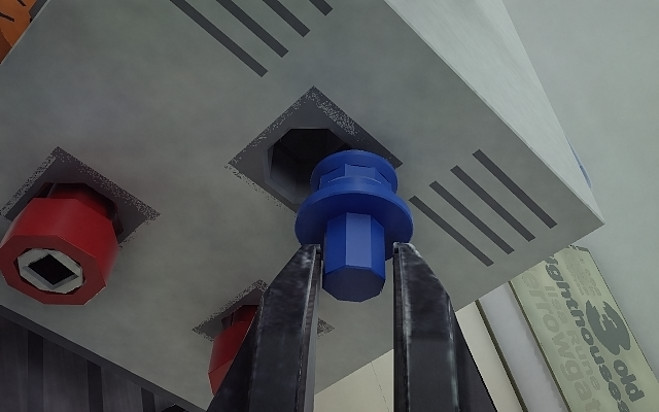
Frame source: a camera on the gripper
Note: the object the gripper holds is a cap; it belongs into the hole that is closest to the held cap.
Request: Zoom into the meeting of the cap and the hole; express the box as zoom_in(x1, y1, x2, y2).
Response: zoom_in(230, 20, 530, 320)
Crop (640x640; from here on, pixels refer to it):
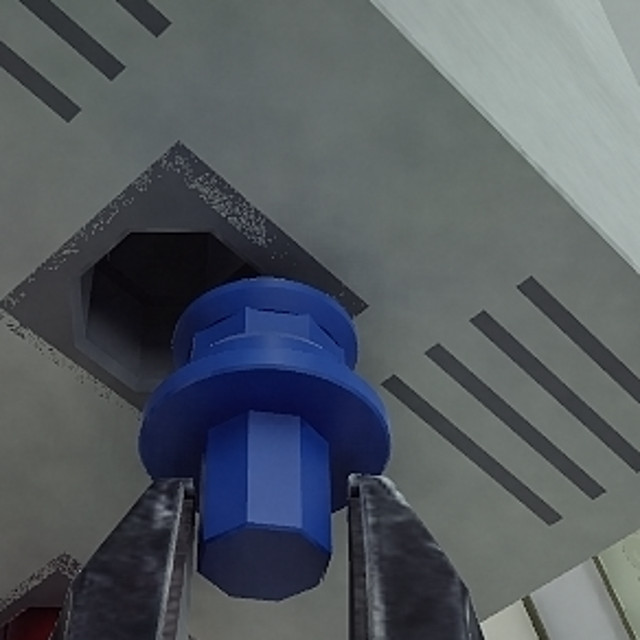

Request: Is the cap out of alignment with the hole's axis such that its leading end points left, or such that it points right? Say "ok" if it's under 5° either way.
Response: ok

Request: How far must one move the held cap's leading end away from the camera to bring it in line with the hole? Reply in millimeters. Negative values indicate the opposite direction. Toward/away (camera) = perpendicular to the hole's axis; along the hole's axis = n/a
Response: +2

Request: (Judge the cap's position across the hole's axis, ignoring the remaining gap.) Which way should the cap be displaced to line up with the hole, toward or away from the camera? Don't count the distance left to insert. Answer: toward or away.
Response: away

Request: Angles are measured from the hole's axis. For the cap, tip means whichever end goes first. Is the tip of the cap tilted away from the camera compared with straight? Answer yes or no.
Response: no

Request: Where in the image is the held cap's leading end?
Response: (265,331)

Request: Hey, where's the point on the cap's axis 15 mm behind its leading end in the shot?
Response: (264,448)

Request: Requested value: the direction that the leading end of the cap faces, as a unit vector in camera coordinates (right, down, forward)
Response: [0.03, -0.74, 0.67]

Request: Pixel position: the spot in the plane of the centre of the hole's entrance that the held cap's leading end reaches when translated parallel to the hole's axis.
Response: (264,294)
